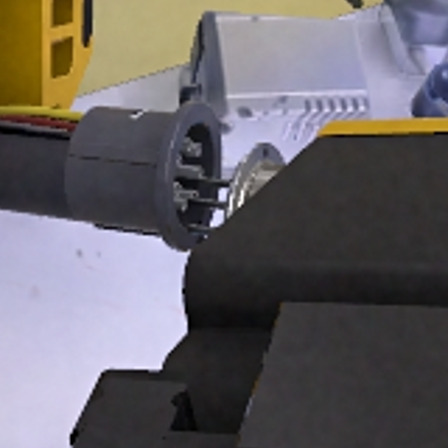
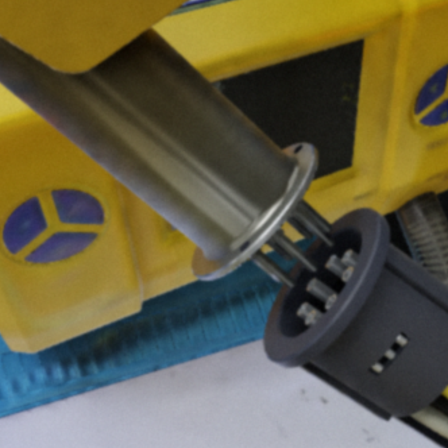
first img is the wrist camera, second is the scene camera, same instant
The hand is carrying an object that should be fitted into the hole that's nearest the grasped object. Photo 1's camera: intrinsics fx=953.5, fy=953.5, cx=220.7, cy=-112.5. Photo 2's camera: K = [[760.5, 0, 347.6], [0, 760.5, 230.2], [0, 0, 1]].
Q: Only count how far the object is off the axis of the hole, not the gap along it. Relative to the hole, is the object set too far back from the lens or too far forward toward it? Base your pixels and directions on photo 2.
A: Too far back from the lens, 6.4 mm.

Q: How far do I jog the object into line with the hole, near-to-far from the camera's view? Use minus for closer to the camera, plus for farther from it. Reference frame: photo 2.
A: -6.4 mm

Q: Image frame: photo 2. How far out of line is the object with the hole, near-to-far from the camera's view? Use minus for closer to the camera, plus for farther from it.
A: +6.4 mm

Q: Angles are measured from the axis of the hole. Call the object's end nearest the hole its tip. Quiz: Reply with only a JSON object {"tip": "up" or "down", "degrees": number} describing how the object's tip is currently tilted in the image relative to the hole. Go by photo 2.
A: {"tip": "down", "degrees": 6}

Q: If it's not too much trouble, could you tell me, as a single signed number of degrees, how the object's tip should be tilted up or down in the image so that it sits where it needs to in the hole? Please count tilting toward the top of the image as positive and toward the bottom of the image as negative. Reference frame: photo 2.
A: +6°

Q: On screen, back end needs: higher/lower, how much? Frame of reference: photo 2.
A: Lower, 6°

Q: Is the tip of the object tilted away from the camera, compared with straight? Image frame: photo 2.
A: Yes

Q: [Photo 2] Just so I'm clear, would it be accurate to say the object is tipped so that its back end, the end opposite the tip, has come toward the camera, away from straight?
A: Yes

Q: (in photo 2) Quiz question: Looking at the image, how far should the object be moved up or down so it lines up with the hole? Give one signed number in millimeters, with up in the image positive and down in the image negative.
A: -2.2 mm

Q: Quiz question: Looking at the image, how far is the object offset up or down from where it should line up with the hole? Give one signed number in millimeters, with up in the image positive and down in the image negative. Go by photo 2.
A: +2.2 mm
